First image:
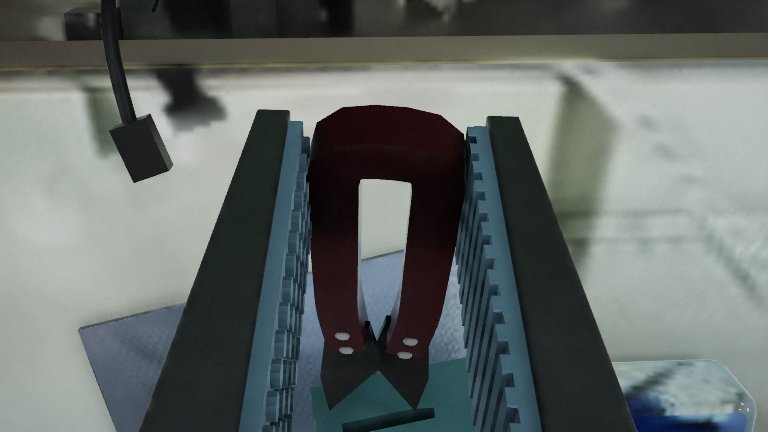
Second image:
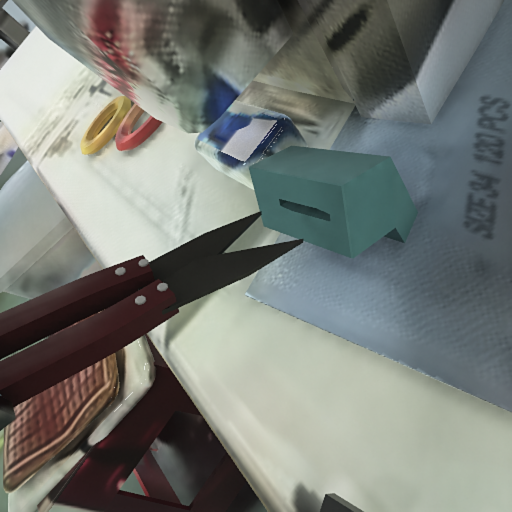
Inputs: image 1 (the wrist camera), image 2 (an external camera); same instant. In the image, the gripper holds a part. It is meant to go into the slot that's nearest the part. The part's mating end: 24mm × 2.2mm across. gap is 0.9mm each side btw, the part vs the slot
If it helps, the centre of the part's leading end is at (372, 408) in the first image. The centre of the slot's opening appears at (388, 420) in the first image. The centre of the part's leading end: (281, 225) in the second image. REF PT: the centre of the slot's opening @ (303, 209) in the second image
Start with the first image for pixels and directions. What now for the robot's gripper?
Swing the part's rear end 4° left and 3° away from the camera, pivoting on its leading end. Turn it 10° counterclockwise, as seen from its rear end. Move the part 3.8 mm right and 1.7 mm away from the camera. Then push it straight in.
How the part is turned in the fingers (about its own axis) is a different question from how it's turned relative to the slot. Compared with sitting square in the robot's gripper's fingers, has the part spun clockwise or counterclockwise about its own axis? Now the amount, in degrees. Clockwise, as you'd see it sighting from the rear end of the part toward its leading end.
counterclockwise, 1°
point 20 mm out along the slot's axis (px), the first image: (385, 390)
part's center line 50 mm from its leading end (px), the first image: (377, 321)
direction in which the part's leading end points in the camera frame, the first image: [-0.03, 0.56, 0.83]
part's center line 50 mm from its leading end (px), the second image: (140, 294)
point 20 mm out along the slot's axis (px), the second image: (260, 235)
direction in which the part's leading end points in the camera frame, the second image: [0.81, -0.41, 0.42]
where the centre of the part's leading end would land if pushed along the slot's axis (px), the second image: (310, 208)
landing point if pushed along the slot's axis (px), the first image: (375, 428)
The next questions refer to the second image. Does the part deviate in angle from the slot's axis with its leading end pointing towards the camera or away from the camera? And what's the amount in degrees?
towards, 1°
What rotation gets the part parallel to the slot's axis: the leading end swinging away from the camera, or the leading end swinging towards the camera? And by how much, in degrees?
away, 1°
